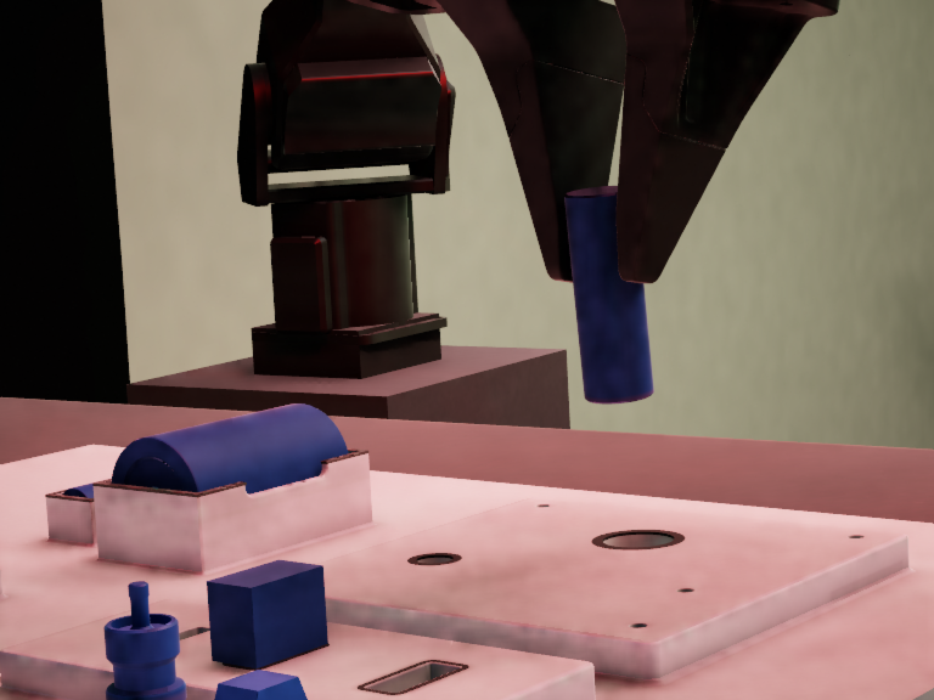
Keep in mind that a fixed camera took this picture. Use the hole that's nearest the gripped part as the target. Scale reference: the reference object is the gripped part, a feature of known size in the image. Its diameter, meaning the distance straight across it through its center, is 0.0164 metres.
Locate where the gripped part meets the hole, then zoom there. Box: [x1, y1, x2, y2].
[370, 160, 860, 650]
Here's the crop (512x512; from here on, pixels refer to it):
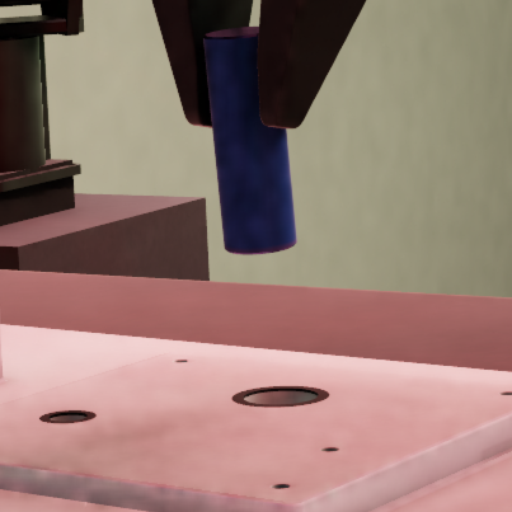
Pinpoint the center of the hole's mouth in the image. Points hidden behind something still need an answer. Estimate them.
(280, 396)
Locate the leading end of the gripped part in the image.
(260, 246)
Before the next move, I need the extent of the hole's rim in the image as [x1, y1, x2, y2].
[242, 388, 318, 404]
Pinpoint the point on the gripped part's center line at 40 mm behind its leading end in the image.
(243, 71)
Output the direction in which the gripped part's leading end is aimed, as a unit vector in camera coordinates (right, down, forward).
[0.11, 0.98, 0.18]
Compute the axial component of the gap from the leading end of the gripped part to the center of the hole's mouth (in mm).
35 mm
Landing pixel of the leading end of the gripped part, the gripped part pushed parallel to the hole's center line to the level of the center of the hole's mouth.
(267, 398)
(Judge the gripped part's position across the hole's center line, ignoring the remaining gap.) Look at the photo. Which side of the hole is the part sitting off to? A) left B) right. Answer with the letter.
A
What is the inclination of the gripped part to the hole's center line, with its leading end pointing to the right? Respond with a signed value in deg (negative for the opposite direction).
3
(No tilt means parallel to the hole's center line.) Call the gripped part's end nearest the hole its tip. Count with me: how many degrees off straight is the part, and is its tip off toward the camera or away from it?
3 degrees, away from the camera.
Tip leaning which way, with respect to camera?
Away from the camera.
